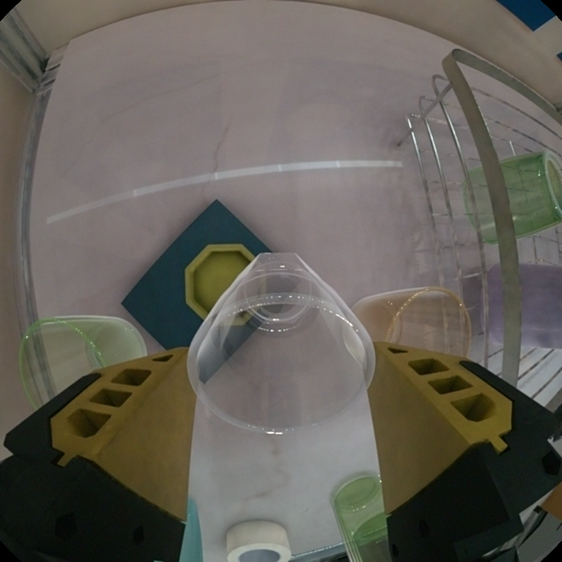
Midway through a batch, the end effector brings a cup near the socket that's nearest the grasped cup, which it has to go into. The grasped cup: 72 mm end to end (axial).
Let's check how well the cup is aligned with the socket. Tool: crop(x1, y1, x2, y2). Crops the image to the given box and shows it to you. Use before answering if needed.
crop(110, 150, 400, 440)
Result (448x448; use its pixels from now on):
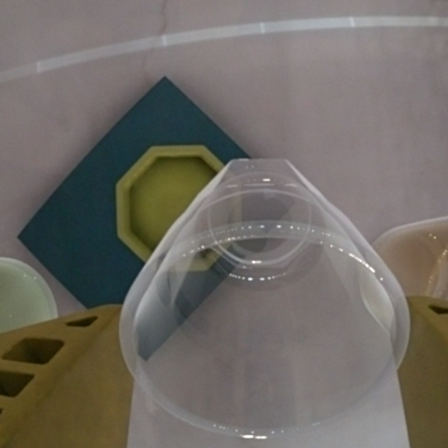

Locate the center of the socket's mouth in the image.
(178, 208)

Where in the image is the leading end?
(259, 216)

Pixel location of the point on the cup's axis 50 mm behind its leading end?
(263, 297)

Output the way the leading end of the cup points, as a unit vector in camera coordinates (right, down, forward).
[-0.03, -0.39, 0.92]

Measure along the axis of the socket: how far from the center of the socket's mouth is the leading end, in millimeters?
Hard to tell from nearly end-on: roughly 18 to 37 mm. A look from the side would settle it.

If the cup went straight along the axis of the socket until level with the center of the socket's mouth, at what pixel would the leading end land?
(249, 214)

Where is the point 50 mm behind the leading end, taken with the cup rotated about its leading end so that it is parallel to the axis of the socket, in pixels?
(289, 221)

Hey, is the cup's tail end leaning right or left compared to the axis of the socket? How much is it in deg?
Left, 6.7 degrees

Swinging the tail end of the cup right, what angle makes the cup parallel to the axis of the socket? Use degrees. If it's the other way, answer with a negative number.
6.7

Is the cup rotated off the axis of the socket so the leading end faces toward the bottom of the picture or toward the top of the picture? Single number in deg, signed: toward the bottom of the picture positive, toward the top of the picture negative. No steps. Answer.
-23.2

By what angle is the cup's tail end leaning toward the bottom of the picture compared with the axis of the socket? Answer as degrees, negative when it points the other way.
23.2

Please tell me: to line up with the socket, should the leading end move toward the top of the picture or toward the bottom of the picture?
Up
